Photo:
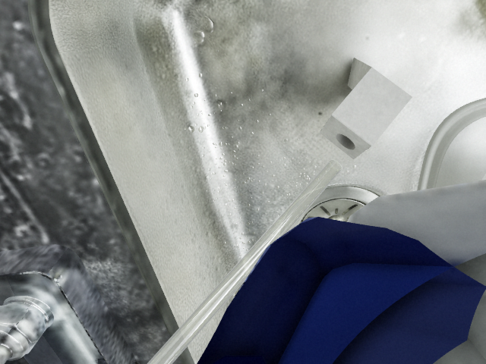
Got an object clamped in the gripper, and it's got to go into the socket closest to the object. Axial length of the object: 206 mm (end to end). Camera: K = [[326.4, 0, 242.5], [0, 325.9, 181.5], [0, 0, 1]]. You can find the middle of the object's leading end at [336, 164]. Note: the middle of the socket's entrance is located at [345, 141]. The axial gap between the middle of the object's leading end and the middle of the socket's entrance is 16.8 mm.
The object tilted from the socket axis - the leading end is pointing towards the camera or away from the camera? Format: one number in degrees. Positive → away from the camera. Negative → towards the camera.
9
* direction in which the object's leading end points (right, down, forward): [0.67, -0.69, 0.26]
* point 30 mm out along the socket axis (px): [317, 175]
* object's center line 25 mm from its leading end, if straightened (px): [312, 193]
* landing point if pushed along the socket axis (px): [351, 146]
